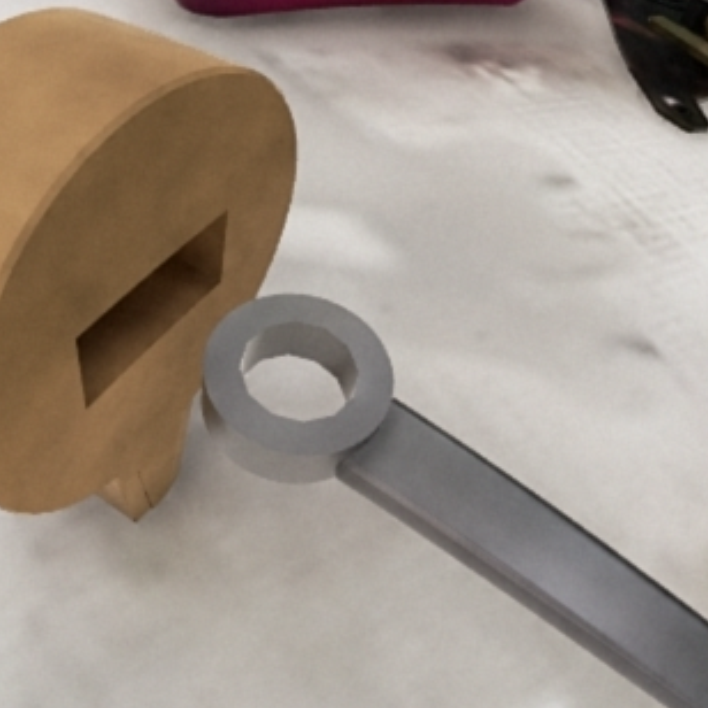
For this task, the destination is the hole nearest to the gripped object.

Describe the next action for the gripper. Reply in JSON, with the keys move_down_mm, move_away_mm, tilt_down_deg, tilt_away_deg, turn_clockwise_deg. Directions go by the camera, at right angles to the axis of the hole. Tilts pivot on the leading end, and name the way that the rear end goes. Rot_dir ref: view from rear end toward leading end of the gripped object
{"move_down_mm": 0.3, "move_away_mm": 2.5, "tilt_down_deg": 0, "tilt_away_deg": -3, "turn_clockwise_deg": 4}
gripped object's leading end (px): [219, 338]
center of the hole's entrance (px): [156, 305]
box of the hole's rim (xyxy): [75, 208, 228, 409]
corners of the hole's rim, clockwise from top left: [75, 338], [228, 208], [221, 281], [86, 409]
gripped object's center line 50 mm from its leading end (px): [656, 626]
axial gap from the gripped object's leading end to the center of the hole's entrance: 9 mm
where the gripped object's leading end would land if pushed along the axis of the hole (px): [149, 297]
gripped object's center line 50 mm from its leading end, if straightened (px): [663, 632]
